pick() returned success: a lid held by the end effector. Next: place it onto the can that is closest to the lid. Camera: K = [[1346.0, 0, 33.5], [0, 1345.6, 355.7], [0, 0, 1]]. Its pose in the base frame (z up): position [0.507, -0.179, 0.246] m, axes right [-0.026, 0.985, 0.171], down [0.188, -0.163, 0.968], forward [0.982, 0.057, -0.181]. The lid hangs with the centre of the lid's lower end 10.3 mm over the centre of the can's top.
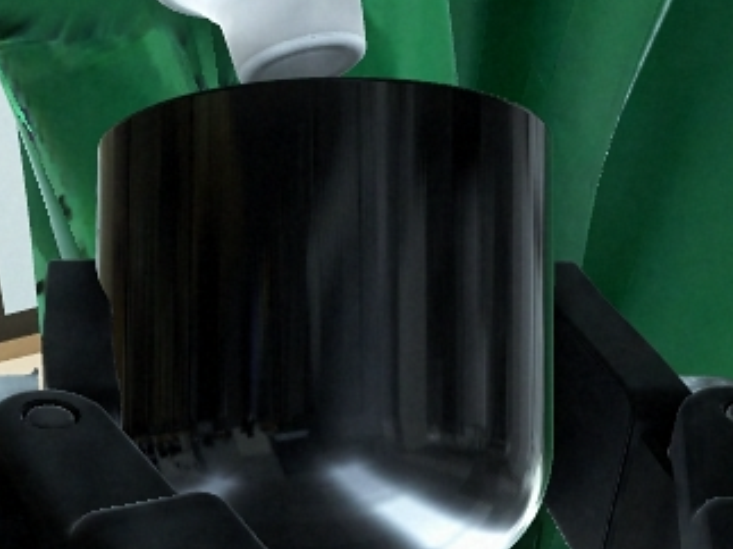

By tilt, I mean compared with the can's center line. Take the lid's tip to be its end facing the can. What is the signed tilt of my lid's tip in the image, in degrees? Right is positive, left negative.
12°
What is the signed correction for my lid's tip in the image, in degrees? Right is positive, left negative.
-12°
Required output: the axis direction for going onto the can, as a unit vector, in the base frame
[0.00, 0.00, -1.00]
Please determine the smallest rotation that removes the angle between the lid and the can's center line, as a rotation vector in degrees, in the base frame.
[-12, -2, 0]
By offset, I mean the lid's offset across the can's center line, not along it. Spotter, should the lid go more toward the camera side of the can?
Yes
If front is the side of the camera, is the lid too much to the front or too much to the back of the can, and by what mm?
Too much to the back, 1.6 mm.
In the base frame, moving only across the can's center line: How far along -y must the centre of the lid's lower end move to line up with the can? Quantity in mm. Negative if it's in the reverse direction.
0.0
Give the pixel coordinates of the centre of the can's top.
(303, 69)
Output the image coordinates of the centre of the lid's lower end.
(318, 154)
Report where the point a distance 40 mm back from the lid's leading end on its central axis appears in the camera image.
(315, 484)
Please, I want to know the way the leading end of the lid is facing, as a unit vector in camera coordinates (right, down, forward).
[0.04, -0.99, 0.15]
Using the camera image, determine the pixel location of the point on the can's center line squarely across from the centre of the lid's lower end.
(321, 149)
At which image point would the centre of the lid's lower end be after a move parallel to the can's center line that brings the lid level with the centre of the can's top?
(300, 75)
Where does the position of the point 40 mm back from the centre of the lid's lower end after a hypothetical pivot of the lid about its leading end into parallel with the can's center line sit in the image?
(390, 479)
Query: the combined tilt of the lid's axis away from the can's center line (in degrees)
12°
